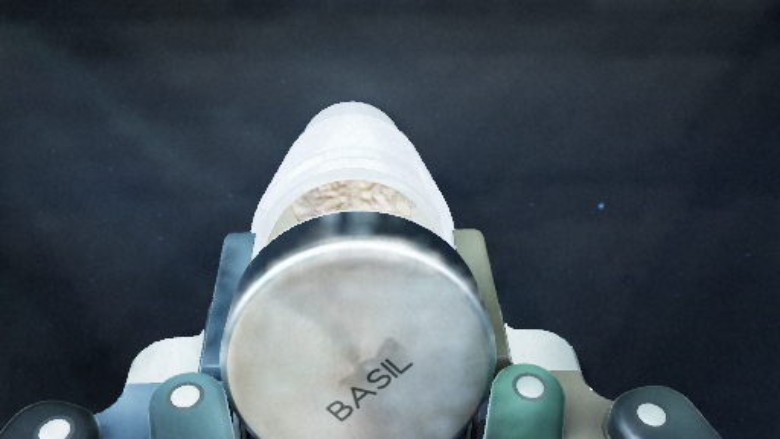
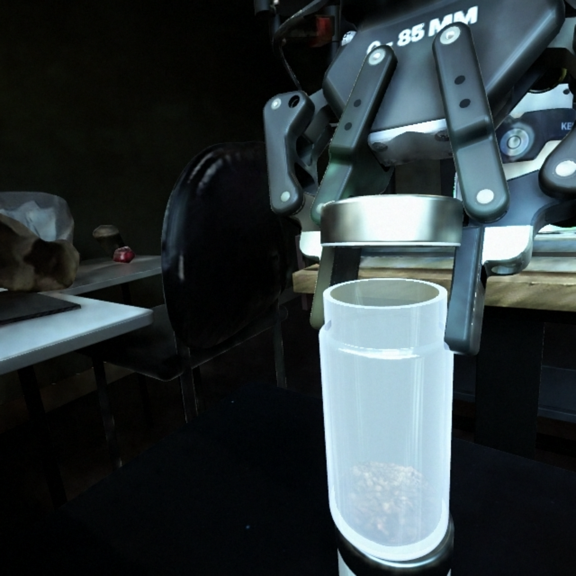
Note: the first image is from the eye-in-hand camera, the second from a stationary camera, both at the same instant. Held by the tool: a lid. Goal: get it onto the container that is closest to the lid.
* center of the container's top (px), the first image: [353, 268]
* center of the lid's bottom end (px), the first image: [357, 325]
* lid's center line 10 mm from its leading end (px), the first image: [359, 356]
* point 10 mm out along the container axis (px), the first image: [354, 284]
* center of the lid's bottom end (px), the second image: [387, 246]
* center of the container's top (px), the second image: [382, 290]
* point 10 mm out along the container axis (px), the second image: [382, 260]
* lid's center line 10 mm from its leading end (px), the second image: [388, 215]
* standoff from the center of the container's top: 13.4 mm
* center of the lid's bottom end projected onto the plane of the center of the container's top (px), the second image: [387, 286]
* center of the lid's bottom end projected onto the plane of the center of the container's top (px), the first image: [357, 299]
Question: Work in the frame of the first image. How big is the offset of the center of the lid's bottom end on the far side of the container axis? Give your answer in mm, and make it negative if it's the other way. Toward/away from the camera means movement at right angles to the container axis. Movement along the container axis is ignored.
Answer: 6.3
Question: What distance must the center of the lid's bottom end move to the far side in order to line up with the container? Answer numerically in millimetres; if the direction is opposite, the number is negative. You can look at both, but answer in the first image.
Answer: -6.3
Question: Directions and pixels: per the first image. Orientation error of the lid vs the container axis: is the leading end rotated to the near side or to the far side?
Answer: near side
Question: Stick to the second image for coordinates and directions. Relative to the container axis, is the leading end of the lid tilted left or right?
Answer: left
